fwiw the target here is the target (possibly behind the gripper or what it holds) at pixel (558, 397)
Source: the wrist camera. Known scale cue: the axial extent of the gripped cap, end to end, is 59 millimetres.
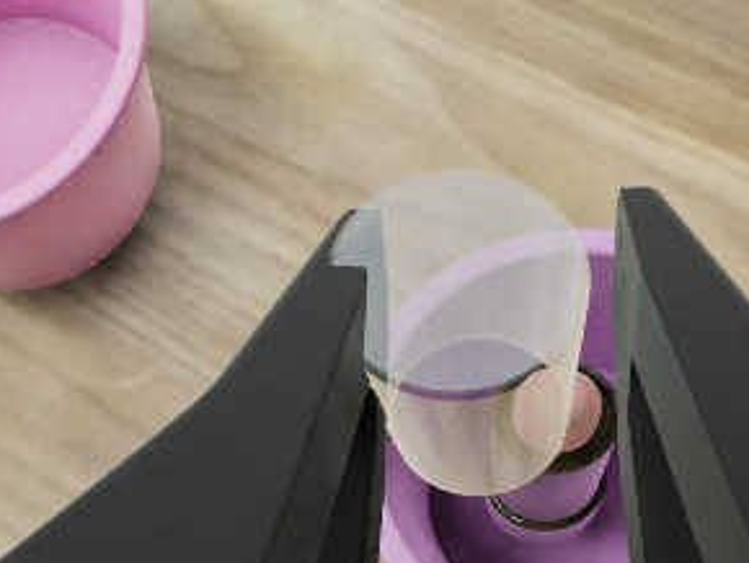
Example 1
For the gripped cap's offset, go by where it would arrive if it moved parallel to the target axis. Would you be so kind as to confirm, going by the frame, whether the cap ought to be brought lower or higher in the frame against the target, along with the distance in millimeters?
Higher, 2.7 mm
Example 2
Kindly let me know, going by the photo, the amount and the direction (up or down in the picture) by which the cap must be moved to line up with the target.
Up, 2.7 mm
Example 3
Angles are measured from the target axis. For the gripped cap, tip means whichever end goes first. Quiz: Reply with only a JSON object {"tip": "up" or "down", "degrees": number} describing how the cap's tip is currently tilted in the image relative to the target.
{"tip": "up", "degrees": 2.2}
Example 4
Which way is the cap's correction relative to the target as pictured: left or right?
Right
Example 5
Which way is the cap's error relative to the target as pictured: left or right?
Left
